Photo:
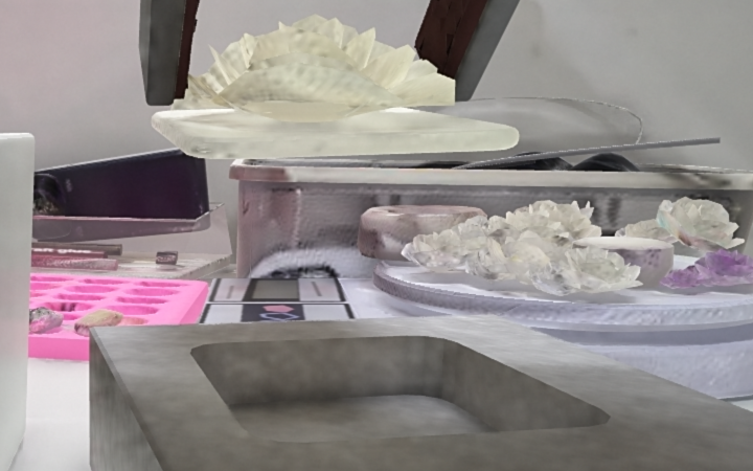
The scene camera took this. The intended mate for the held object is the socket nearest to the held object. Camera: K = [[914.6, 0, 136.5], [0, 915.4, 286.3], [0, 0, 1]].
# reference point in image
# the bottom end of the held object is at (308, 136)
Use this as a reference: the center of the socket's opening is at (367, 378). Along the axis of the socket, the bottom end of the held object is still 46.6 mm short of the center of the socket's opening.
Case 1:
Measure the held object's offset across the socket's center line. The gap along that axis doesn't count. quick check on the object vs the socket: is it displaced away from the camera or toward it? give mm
away from the camera, 14.1 mm

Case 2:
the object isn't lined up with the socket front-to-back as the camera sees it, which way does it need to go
forward, toward the camera
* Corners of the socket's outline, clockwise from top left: (170, 343), (440, 334), (635, 424), (256, 445)

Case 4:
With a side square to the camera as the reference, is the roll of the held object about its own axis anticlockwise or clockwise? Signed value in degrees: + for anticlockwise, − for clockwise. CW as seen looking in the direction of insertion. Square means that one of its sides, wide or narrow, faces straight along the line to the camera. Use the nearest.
19

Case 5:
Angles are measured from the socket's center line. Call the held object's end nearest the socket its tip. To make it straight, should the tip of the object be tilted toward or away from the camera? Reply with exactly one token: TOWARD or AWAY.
TOWARD

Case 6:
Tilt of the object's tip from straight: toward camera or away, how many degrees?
Away, 5°
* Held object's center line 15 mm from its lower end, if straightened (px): (311, 61)
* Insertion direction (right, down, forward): [-0.01, 0.98, 0.18]
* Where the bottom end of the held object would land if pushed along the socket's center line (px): (299, 356)
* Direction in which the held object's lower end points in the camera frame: [0.01, 0.96, 0.26]
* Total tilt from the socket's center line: 5°
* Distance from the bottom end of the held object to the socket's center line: 19.7 mm
